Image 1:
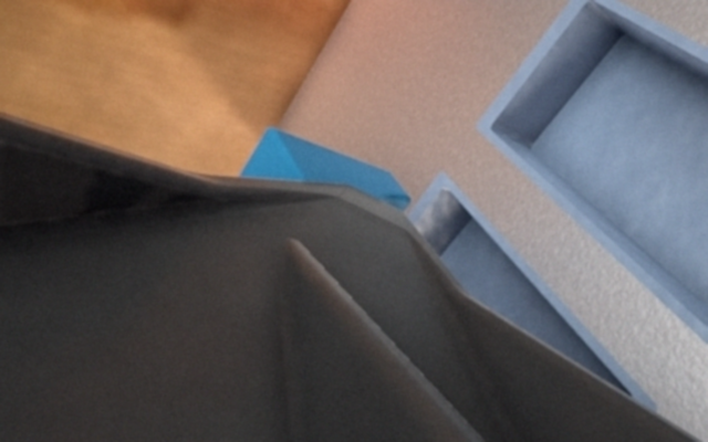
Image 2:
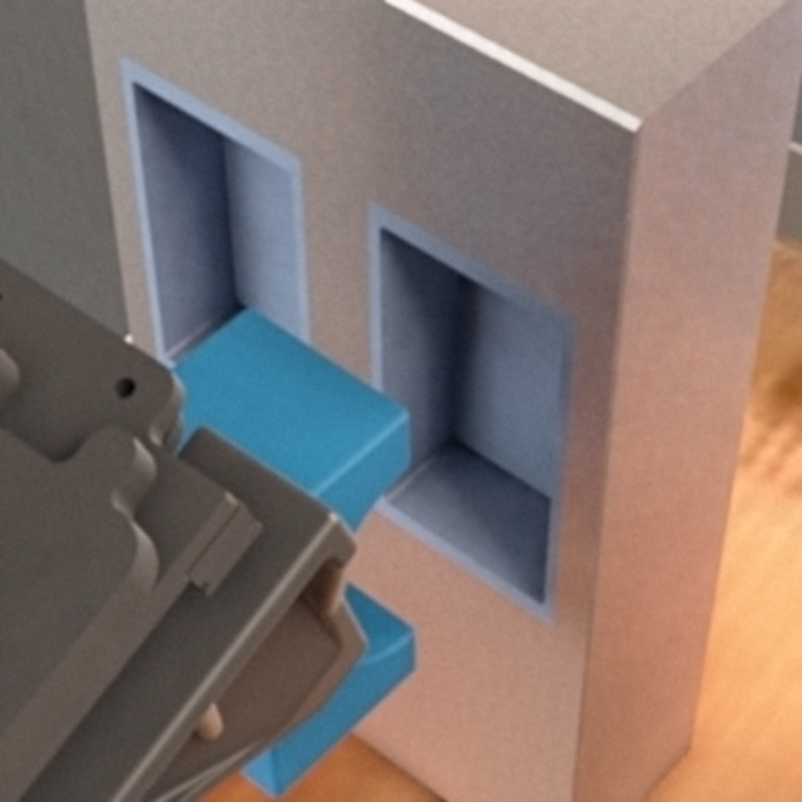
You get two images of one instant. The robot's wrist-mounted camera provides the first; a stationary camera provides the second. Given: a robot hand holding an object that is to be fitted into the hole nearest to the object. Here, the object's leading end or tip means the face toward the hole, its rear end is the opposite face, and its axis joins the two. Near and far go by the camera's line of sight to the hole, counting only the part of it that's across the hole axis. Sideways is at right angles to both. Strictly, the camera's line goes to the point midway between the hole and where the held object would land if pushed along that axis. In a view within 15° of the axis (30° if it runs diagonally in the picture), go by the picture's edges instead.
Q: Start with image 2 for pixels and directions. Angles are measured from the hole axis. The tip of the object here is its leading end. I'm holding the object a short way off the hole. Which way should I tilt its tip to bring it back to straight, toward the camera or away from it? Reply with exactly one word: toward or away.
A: away

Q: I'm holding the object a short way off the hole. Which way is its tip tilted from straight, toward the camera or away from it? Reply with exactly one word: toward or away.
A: toward

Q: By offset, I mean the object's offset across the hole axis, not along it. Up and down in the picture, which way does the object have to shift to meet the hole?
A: Down

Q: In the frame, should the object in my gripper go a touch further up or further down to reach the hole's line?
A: down

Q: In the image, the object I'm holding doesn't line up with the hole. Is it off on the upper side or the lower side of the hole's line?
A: upper
